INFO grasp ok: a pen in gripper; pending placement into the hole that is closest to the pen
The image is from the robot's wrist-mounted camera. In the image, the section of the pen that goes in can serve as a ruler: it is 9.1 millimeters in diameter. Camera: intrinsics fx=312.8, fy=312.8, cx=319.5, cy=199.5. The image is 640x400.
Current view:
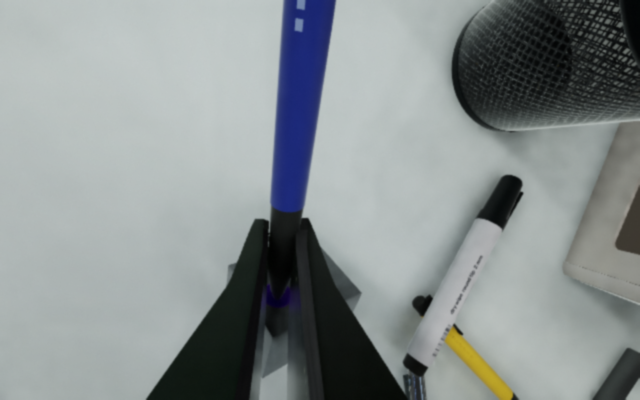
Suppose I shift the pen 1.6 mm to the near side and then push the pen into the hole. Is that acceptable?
Not yet. That move goes the wrong way. Tilt the pen's tail end 5° right, pivoting on its leading end. Shift the pen 1.6 mm to the far side. Then guide it straight in.
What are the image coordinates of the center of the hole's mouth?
[277, 294]
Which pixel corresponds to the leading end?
[277, 297]
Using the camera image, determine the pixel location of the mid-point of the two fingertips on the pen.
[281, 246]
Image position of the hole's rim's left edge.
[263, 291]
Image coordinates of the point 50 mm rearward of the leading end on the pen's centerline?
[289, 181]
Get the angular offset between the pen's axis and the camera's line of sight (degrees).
39°
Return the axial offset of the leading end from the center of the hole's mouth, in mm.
0.7 mm
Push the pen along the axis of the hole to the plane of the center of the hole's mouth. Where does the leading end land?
[277, 298]
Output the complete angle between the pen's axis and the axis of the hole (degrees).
5°
